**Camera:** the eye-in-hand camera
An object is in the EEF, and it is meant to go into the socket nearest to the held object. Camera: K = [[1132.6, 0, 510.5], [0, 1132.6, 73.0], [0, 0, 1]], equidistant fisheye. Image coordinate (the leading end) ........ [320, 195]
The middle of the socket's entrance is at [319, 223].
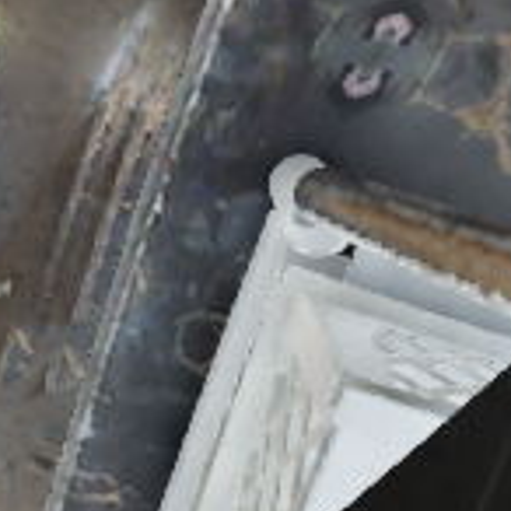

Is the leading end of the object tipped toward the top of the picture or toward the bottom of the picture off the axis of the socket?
down

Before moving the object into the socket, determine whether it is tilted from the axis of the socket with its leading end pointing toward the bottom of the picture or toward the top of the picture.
down

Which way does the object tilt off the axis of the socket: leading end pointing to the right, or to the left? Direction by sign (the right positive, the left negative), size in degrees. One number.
-10

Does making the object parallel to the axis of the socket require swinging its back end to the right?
no

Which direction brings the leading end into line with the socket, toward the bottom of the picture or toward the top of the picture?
down

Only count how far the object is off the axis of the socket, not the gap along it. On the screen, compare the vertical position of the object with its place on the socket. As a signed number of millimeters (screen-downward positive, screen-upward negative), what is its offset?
-8.6 mm
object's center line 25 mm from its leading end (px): [348, 206]
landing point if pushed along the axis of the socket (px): [319, 193]
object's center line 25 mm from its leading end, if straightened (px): [332, 216]
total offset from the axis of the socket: 8.6 mm
